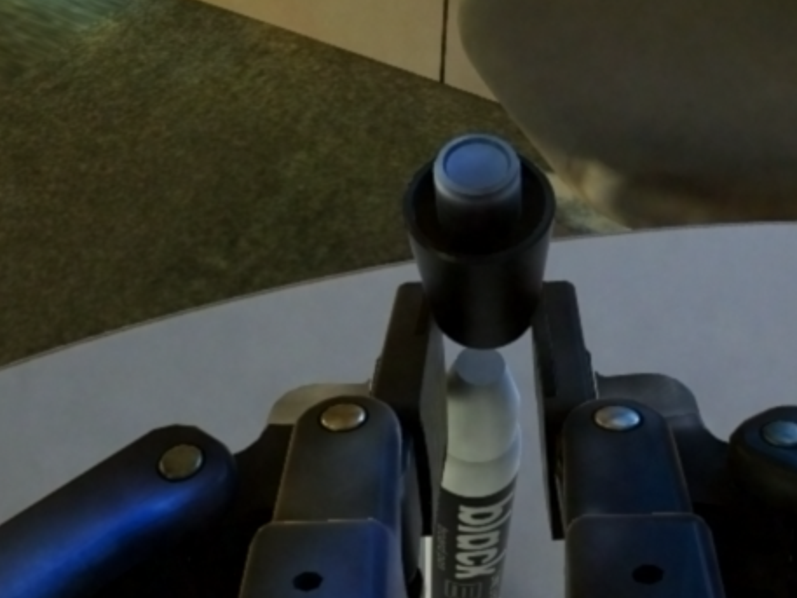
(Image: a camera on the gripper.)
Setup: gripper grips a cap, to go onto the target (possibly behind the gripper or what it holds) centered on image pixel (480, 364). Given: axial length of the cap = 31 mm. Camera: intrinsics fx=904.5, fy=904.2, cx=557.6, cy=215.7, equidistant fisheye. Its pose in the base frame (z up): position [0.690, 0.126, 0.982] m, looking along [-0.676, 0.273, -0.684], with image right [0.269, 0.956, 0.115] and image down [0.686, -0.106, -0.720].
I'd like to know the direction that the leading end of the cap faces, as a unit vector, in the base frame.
[-0.11, 0.11, -0.99]
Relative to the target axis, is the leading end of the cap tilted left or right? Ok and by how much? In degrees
5 degrees right
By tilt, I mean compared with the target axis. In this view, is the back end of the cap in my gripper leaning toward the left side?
Yes
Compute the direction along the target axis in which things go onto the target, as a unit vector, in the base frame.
[0.00, 0.00, -1.00]
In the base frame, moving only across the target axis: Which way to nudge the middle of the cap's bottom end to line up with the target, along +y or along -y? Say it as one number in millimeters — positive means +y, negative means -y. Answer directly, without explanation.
1
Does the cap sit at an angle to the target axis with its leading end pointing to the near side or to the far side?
Far side
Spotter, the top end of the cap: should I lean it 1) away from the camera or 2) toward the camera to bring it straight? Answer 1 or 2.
1
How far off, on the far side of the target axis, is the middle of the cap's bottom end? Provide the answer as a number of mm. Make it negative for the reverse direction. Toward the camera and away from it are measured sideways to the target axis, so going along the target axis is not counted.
-2
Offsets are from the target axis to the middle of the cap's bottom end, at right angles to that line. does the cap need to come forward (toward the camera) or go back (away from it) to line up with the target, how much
back, 2 mm
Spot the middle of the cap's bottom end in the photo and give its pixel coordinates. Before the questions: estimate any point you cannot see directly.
x=484, y=305
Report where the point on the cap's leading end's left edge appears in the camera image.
x=431, y=303
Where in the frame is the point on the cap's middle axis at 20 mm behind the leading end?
x=479, y=218
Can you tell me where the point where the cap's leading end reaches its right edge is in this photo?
x=538, y=307
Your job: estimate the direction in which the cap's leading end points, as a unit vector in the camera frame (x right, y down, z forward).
[-0.03, 0.63, 0.78]
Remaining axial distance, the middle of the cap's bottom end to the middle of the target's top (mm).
17 mm
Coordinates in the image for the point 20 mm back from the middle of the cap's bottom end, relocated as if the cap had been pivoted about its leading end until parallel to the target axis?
x=493, y=204
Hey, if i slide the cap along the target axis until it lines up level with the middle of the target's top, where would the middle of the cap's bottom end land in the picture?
x=478, y=374
